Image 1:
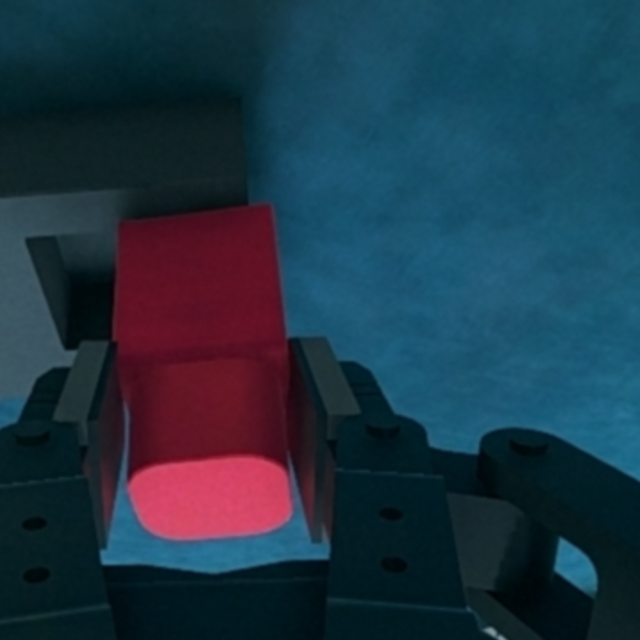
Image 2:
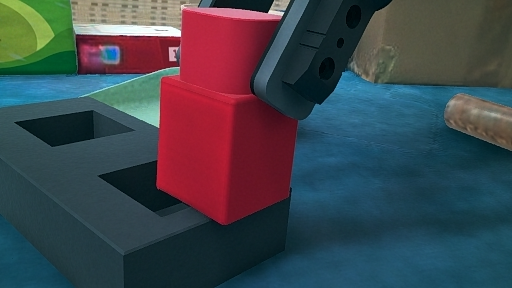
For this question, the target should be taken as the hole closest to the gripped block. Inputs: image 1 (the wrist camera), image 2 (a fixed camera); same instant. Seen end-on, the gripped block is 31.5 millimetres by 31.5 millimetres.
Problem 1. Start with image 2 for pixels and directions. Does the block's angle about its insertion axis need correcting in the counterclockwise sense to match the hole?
No.
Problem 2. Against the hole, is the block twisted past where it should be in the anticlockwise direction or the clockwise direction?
anticlockwise
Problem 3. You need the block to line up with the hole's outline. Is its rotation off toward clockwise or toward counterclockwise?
It's off toward counterclockwise.
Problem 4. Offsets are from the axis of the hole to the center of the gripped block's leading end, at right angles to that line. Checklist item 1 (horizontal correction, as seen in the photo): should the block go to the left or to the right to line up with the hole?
Left
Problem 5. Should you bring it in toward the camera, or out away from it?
Out away from it
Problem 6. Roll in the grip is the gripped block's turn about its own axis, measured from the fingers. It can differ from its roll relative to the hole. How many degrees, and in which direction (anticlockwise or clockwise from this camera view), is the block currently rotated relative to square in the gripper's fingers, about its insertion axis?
7°, anticlockwise
